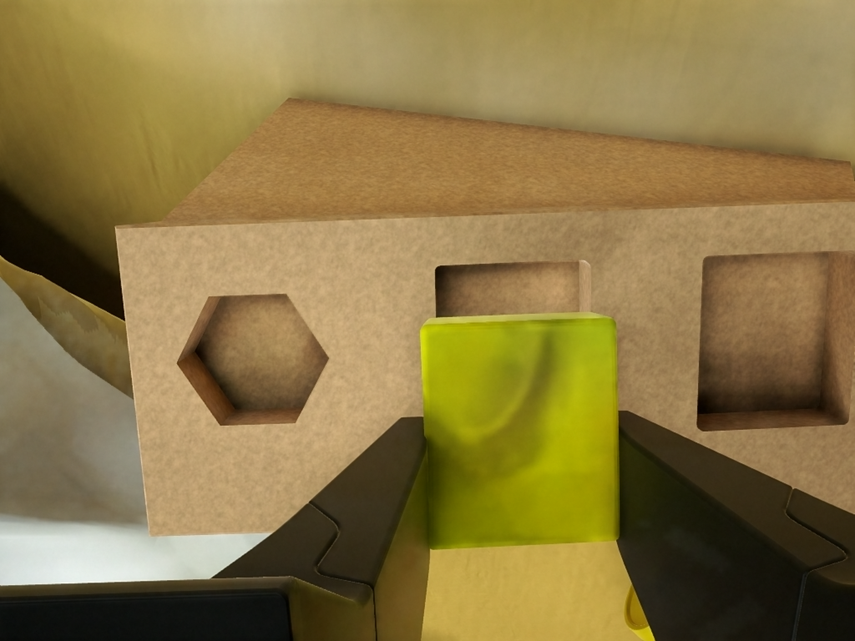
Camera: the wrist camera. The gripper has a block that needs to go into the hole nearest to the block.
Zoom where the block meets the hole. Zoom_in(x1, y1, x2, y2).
zoom_in(320, 160, 760, 600)
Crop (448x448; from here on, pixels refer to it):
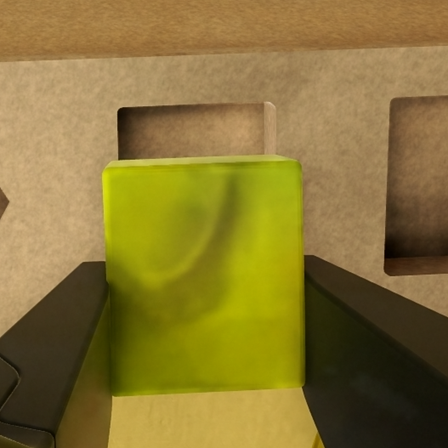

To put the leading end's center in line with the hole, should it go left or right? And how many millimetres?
right, 2.4 mm

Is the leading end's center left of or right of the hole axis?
left

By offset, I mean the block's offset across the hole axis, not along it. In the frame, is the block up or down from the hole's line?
It's down from the line in the frame.

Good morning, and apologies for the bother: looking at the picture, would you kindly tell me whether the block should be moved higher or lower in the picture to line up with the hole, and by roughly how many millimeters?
Higher, by 5.7 mm

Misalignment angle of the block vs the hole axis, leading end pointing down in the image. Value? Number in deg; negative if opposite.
4.4

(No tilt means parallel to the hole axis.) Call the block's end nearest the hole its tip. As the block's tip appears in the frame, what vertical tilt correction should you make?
Tip tilted up

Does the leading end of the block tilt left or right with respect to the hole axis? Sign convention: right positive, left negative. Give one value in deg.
-0.6
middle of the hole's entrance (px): (197, 195)
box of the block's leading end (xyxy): [105, 153, 281, 356]
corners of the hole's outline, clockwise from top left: (115, 106), (276, 101), (275, 279), (121, 284)
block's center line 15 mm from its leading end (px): (207, 280)
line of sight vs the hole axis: 14.0°
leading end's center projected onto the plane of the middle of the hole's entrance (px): (183, 225)
